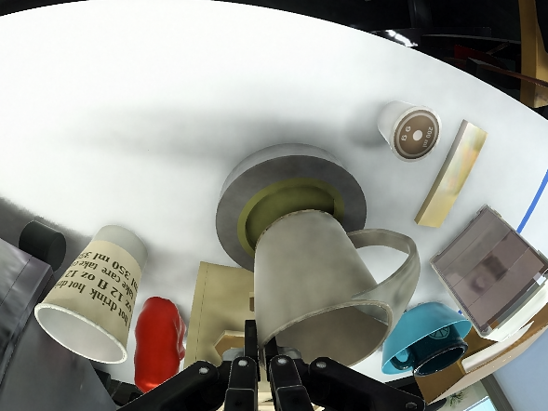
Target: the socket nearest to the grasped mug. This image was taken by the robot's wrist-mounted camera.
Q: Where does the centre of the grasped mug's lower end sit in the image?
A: x=300, y=248
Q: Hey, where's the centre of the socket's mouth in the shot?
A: x=293, y=227
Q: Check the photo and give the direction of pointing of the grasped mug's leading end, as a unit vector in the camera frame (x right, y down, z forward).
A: [-0.17, -0.39, 0.90]
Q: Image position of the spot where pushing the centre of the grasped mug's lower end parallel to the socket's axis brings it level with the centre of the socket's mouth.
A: x=299, y=242
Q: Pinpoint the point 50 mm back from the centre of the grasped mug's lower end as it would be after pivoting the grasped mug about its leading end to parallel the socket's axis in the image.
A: x=311, y=292
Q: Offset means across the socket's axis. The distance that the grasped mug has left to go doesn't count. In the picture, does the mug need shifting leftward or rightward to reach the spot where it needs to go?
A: It needs shifting leftward.
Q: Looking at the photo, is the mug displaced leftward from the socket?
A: No
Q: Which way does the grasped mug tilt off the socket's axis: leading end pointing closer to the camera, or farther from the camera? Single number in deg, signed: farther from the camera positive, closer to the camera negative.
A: 4
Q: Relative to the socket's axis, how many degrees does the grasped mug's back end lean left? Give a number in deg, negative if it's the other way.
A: -1
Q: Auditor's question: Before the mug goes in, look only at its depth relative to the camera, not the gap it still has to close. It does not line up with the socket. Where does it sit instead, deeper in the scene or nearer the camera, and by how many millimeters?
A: Deeper in the scene, 18.4 mm
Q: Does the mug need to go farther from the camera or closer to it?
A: Closer to the camera, by 18.4 mm.
